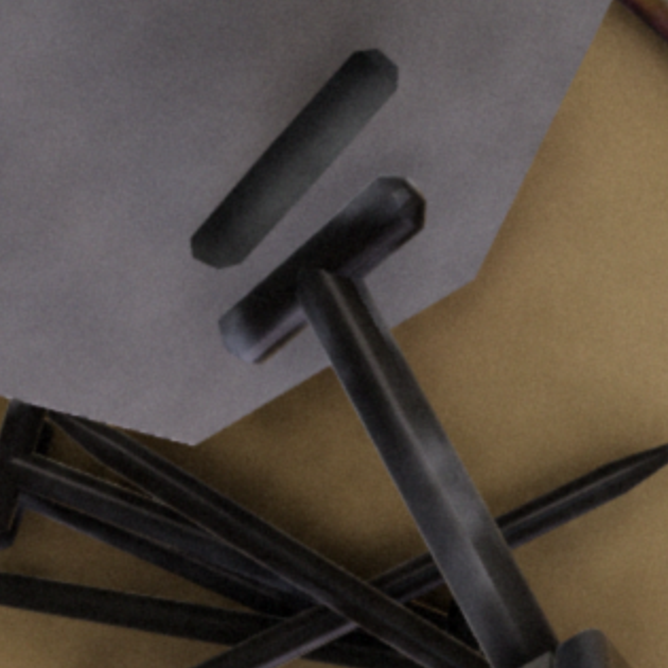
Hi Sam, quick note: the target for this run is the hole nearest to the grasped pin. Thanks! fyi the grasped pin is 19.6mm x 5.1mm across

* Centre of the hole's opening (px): (294,163)
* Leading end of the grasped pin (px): (306,246)
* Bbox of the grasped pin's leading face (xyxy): [201, 157, 415, 324]
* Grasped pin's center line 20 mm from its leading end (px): (429,476)
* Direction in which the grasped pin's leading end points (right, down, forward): [-0.48, -0.86, 0.19]
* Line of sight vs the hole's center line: 51°
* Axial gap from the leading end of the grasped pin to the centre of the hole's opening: 0.007 m
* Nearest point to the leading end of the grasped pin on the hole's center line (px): (343,220)
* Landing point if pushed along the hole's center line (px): (257,187)

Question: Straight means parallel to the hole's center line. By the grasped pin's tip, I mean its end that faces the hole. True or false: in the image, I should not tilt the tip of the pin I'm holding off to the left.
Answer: False

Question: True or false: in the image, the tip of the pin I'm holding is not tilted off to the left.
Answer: True

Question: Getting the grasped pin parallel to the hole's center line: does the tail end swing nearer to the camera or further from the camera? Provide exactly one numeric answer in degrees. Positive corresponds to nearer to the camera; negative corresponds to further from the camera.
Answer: 9

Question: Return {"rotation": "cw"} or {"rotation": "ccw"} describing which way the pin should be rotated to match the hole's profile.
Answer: {"rotation": "cw"}

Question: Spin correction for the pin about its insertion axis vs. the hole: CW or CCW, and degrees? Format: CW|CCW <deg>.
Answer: CW 9

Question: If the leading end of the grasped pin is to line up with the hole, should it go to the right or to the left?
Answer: Right

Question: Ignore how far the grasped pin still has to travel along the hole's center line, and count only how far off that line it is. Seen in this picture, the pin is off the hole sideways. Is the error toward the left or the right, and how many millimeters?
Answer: Toward the left, 3 mm
